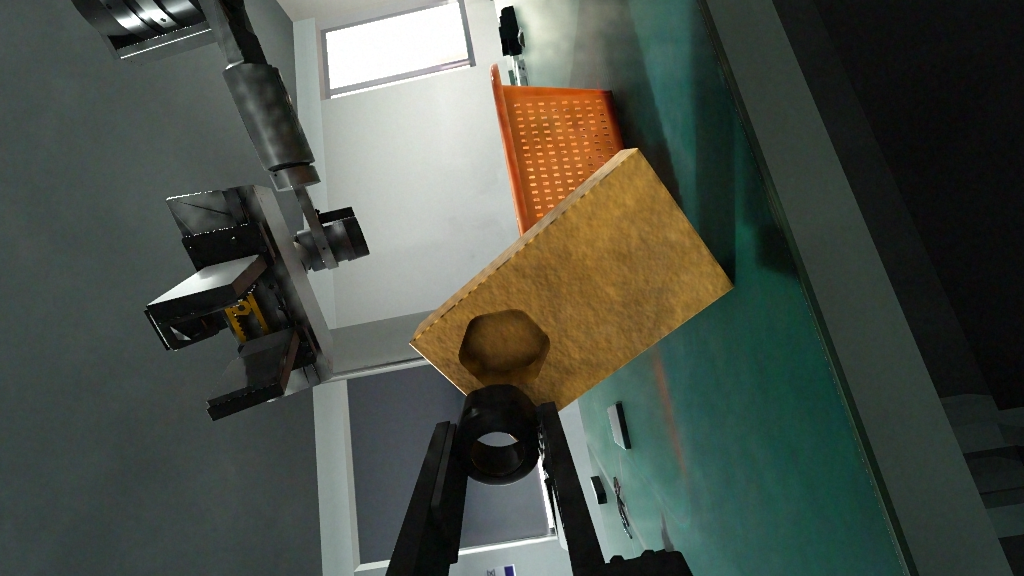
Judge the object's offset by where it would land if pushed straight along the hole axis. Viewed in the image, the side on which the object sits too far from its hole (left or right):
Left
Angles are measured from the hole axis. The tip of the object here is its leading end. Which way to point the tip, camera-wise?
Toward the camera.
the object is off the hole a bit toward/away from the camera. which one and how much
away, 31.7 mm
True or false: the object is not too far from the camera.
False
